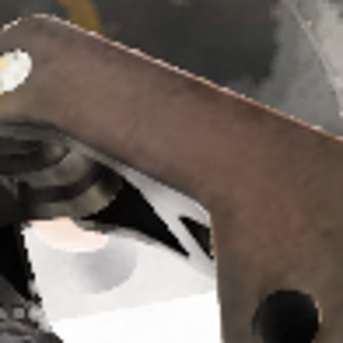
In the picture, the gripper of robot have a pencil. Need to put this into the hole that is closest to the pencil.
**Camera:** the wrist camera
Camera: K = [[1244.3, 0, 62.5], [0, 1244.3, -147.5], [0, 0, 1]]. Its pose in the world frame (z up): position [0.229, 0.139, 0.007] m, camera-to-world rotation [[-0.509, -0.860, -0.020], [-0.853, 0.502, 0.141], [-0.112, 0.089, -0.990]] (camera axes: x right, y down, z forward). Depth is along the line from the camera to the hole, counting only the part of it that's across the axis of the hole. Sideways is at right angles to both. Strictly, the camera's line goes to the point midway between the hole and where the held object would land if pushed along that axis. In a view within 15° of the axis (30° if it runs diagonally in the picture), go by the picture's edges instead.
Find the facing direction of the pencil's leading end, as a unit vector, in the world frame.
[-0.78, 0.05, -0.62]

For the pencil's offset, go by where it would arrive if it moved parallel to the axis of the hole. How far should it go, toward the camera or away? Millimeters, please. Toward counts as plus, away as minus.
+2.4 mm

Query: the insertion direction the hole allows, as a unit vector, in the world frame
[-0.86, 0.06, -0.50]

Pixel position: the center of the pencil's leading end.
x=89, y=240

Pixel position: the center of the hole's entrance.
x=103, y=264

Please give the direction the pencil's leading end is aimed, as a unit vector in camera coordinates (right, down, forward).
[0.43, 0.64, 0.64]

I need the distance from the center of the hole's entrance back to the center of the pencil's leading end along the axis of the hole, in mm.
5.0 mm

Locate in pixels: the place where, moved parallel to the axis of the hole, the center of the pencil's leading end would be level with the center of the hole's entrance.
x=100, y=254

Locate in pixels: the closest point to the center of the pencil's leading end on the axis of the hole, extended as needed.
x=92, y=249
